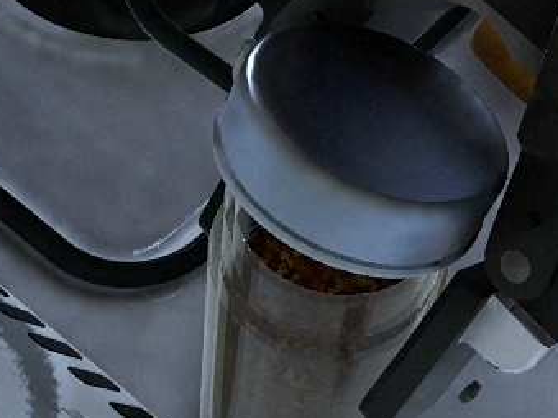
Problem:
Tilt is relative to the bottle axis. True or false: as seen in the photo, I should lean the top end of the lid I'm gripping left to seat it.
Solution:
True
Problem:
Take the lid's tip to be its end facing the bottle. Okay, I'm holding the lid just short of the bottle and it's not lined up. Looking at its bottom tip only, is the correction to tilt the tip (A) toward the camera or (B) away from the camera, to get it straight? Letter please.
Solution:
B
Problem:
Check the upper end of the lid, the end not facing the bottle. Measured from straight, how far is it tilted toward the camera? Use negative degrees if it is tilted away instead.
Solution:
-16°
